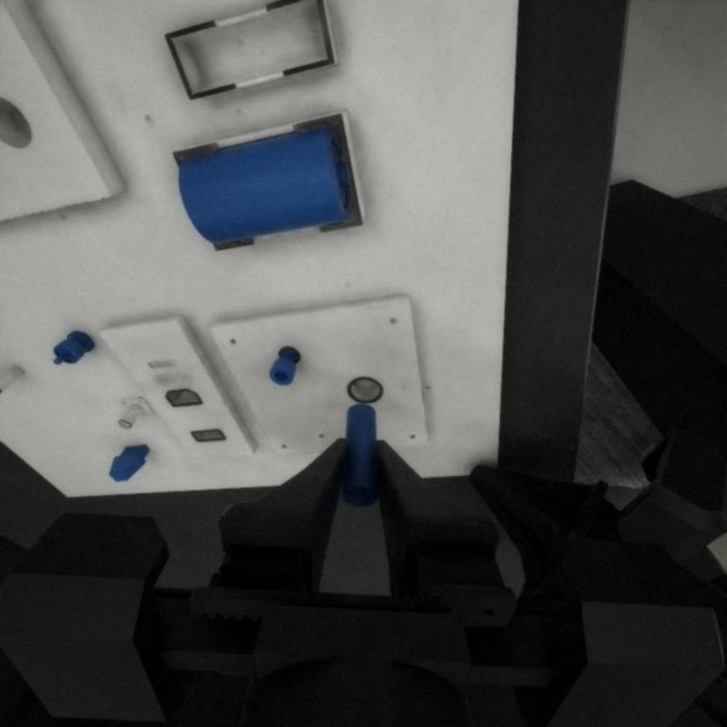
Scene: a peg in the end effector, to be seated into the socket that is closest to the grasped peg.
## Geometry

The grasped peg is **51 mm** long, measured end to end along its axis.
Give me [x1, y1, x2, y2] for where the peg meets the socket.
[250, 320, 440, 510]
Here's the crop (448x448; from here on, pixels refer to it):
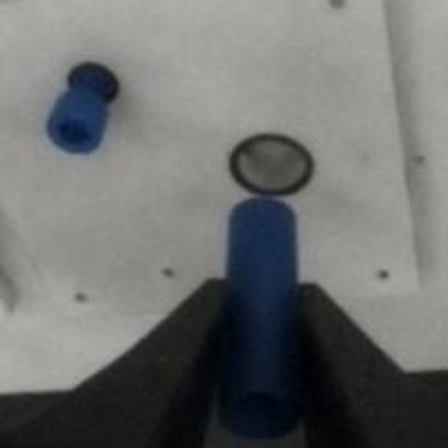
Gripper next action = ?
Tilt the peg's tail end 3° left, pivoting on its leading end. Move the peg 0.8 mm right and 3.2 mm away from the camera. Then push it straight in.
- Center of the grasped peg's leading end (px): [262, 219]
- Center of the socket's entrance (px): [271, 166]
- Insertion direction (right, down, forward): [0.07, -0.62, 0.79]
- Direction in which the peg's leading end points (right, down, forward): [0.02, -0.63, 0.78]
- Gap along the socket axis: 22.1 mm
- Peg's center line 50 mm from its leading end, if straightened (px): [243, 411]
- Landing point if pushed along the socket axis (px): [269, 156]
